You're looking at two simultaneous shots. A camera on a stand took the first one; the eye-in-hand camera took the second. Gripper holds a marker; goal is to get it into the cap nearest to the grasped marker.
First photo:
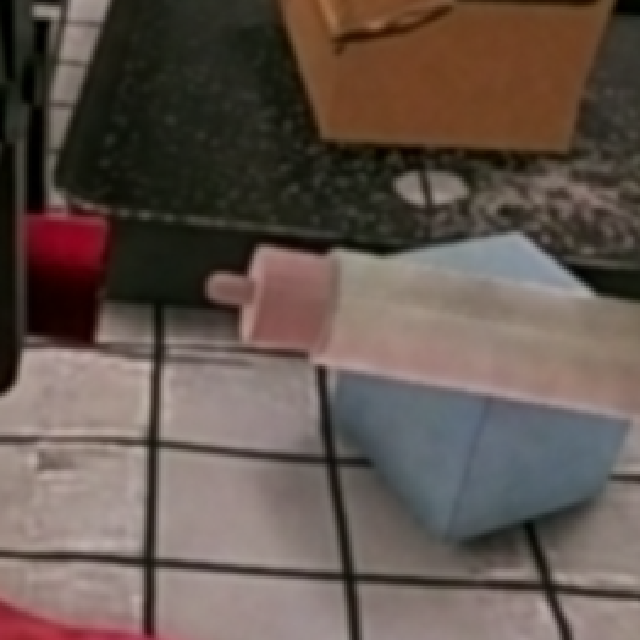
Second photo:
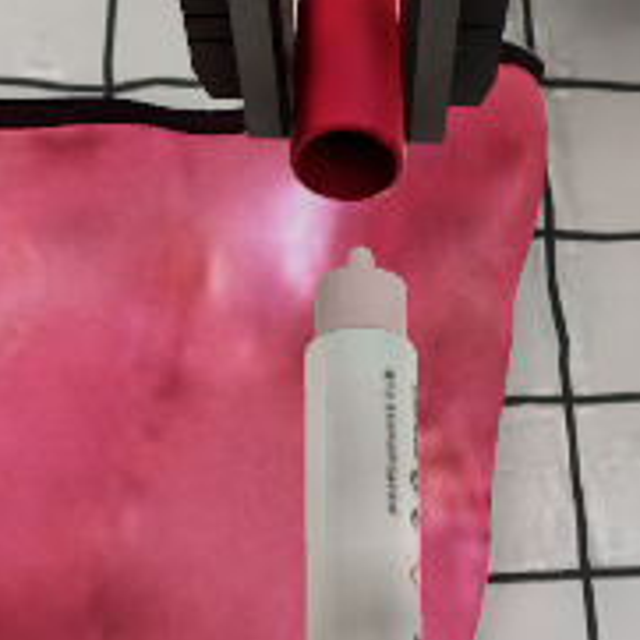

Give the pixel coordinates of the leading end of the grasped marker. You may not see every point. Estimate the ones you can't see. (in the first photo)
(206, 285)
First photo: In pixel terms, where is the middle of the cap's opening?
(102, 283)
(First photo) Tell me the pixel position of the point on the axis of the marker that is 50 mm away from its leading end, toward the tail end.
(579, 350)
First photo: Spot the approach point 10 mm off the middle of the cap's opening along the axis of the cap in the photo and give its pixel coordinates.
(180, 290)
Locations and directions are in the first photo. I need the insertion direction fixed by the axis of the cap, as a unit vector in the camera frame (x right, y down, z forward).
[-1.00, -0.09, 0.03]
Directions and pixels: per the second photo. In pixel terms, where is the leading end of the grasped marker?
(360, 248)
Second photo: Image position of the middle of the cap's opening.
(347, 165)
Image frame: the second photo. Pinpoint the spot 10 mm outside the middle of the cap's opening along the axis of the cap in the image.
(347, 226)
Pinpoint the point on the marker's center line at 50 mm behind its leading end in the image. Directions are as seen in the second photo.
(364, 598)
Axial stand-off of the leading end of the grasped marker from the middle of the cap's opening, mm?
13.4 mm
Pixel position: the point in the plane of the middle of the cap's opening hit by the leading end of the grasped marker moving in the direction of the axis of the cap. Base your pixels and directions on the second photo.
(359, 166)
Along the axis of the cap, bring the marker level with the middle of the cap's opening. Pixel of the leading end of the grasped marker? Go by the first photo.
(103, 275)
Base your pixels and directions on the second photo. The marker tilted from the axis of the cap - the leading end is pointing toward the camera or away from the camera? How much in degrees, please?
toward, 6.2 deg
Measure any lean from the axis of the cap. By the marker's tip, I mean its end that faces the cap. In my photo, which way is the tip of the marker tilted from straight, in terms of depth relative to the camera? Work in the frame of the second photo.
Toward the camera
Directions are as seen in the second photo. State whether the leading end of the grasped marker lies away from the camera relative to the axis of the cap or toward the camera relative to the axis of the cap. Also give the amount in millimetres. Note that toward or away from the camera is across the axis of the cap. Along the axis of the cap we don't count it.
away, 0.1 mm
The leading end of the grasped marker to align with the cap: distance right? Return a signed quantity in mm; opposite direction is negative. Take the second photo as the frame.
-1.8
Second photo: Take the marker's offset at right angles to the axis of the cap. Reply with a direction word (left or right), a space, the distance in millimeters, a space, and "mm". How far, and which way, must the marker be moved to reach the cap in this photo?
left 1.8 mm
